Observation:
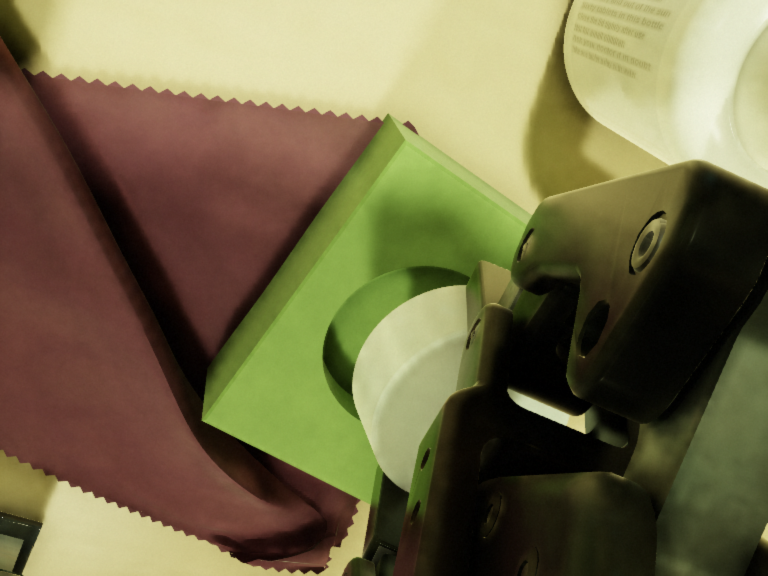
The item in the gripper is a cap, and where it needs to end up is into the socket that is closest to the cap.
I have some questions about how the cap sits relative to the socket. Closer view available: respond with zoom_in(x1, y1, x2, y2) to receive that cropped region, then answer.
zoom_in(170, 40, 600, 470)
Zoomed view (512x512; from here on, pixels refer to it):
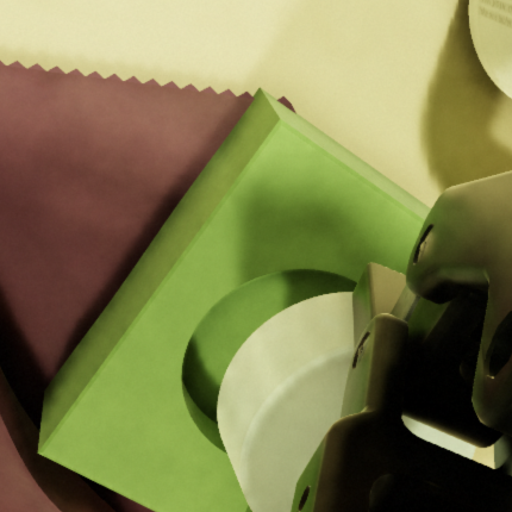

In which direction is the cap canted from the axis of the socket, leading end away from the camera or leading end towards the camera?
towards

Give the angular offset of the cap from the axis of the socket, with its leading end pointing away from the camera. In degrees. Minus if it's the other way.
-5

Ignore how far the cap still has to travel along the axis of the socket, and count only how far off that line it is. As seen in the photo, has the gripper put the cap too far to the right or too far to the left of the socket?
It has put it too far to the right.

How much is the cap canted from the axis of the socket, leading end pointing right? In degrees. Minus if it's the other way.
-5

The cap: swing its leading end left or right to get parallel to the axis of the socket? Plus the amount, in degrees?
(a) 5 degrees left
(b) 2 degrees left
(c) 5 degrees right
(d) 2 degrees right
c

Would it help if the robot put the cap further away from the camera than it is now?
Yes

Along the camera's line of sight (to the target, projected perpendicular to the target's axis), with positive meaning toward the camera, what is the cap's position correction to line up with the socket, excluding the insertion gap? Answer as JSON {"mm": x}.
{"mm": -6.2}
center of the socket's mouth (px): [294, 373]
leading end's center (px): [331, 396]
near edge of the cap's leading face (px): [296, 302]
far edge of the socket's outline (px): [328, 459]
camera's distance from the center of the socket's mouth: 21.0 cm
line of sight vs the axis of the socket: 31 degrees
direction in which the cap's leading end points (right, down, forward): [-0.25, -0.44, 0.86]
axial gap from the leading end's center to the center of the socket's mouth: 23.3 mm
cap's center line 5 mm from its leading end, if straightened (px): [336, 409]
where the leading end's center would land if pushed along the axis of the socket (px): [308, 340]
